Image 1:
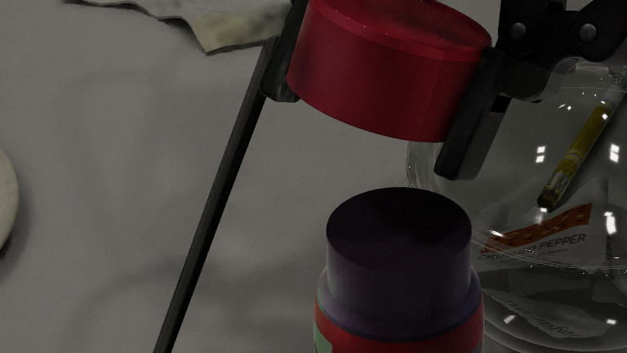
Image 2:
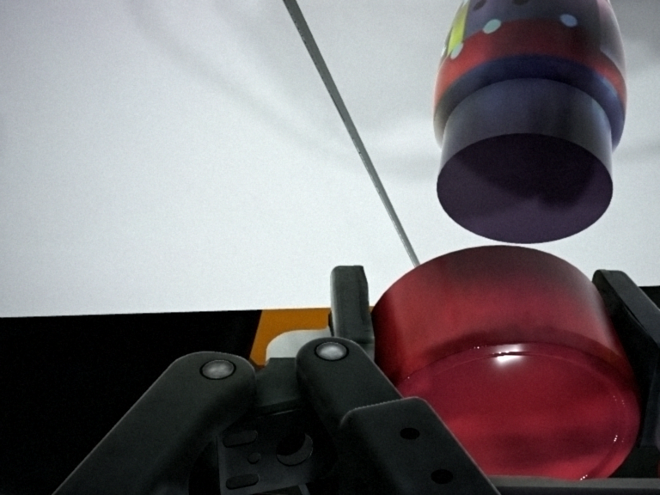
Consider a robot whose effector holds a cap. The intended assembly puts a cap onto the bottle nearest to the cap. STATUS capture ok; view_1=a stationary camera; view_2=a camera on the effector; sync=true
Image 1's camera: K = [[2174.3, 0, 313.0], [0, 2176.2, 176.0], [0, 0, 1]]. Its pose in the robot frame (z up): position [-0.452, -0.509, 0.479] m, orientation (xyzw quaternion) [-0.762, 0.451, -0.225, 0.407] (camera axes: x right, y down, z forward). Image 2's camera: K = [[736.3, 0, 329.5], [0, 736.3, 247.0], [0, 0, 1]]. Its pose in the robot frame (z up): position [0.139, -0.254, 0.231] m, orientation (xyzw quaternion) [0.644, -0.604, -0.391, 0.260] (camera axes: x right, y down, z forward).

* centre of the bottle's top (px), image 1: [398, 228]
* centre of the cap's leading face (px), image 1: [376, 103]
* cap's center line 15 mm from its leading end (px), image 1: [391, 54]
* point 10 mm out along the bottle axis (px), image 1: [398, 199]
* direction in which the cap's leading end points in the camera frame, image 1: [-0.28, 0.89, 0.35]
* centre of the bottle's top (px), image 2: [521, 193]
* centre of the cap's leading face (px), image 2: [482, 340]
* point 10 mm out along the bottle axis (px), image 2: [519, 225]
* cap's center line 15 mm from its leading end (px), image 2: [492, 391]
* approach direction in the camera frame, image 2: [0.19, -0.81, 0.56]
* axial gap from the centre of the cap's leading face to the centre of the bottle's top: 41.5 mm
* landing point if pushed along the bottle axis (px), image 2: [494, 193]
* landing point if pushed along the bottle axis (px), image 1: [377, 224]
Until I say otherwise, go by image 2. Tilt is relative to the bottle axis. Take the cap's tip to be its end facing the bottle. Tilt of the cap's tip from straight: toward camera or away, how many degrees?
Away, 19°
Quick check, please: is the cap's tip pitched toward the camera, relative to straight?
No
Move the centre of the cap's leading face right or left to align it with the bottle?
right
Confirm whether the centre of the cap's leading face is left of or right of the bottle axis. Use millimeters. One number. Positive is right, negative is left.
-6.5
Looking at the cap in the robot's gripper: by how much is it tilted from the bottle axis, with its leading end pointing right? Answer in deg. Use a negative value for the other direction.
-11
